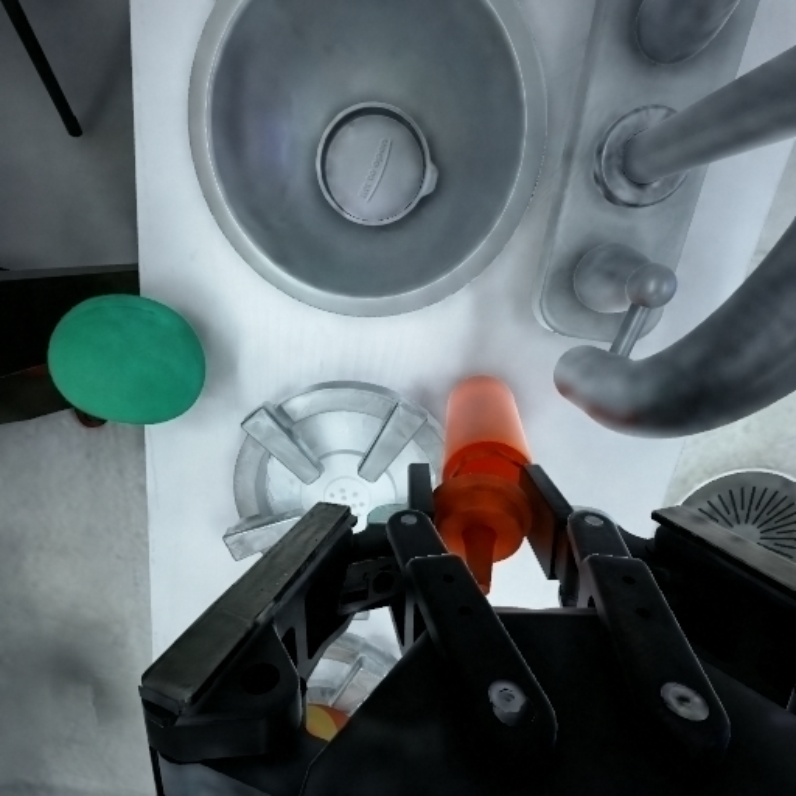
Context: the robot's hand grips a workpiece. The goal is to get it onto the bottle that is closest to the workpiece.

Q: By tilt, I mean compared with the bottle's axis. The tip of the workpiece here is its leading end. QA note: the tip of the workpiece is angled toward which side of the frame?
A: Right
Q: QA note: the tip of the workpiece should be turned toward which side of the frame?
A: Left
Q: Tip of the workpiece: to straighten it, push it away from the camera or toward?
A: Away
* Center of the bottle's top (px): [488, 487]
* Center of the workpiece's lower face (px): [477, 509]
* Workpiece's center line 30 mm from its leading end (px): [485, 587]
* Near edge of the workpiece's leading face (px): [468, 471]
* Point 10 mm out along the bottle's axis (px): [491, 501]
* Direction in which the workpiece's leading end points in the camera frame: [0.07, -0.54, 0.84]
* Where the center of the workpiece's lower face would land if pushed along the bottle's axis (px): [474, 489]
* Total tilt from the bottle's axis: 16 deg
